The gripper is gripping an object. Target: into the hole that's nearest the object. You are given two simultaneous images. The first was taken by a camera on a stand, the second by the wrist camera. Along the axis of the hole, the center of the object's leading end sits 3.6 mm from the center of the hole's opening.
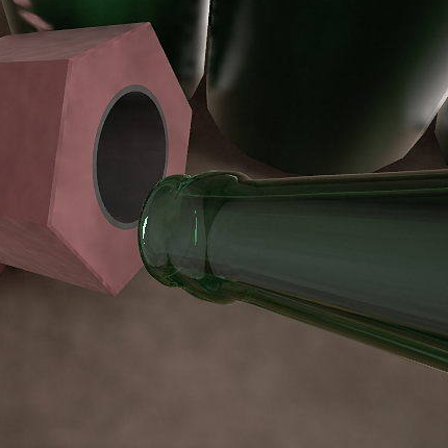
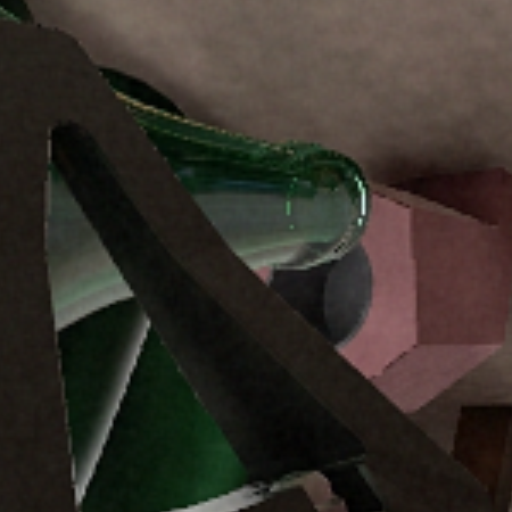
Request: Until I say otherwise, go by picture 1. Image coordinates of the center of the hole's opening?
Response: (134, 157)
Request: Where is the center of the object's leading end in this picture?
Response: (168, 228)
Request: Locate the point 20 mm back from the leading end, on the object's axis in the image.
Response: (247, 240)
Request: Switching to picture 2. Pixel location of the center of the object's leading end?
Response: (327, 205)
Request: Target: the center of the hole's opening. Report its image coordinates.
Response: (316, 291)
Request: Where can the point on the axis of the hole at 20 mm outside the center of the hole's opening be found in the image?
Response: (262, 284)
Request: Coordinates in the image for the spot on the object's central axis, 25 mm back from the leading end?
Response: (263, 204)
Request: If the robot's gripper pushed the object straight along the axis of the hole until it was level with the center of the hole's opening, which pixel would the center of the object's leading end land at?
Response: (336, 207)
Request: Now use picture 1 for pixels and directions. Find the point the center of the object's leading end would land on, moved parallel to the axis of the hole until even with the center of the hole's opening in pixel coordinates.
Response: (155, 226)
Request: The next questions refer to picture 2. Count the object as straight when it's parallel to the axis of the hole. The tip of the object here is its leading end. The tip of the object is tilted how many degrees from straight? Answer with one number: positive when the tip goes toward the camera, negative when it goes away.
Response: -4°
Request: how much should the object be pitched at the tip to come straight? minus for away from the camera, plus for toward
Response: +4°
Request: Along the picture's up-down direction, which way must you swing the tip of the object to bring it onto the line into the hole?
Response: Downward
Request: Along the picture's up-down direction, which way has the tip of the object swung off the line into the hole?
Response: Upward
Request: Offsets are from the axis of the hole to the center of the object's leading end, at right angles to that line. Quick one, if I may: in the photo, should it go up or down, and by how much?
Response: Down, 20.7 mm
